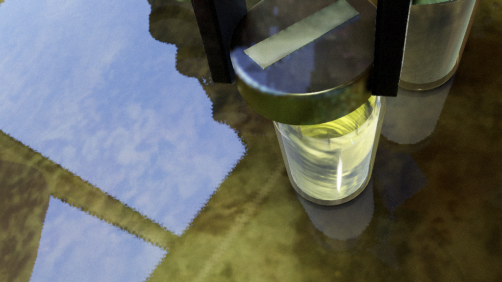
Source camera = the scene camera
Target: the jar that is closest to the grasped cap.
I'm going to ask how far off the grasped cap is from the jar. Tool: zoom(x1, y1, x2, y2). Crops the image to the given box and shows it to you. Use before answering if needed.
zoom(170, 0, 430, 260)
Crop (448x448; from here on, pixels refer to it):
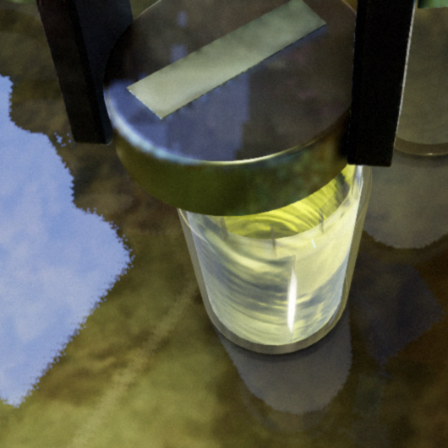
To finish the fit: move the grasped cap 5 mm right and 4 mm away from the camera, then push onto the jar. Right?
Not yet. Tilt the grasped cap's back end 2.1° left and 6.2° toward the camera, pivoting on its lower end. Then make that move, and guide it straight on.
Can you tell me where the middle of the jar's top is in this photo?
(266, 142)
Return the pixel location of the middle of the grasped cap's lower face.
(236, 113)
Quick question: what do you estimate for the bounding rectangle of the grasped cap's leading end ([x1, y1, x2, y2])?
[113, 25, 369, 217]
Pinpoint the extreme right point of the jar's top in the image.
(367, 125)
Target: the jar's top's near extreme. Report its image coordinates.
(280, 228)
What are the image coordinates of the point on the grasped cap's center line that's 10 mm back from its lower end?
(231, 73)
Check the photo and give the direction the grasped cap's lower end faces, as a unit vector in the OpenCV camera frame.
[0.20, 0.53, 0.83]
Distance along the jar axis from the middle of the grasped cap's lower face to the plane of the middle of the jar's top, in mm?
17 mm
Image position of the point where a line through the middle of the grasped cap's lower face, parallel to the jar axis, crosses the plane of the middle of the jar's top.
(245, 161)
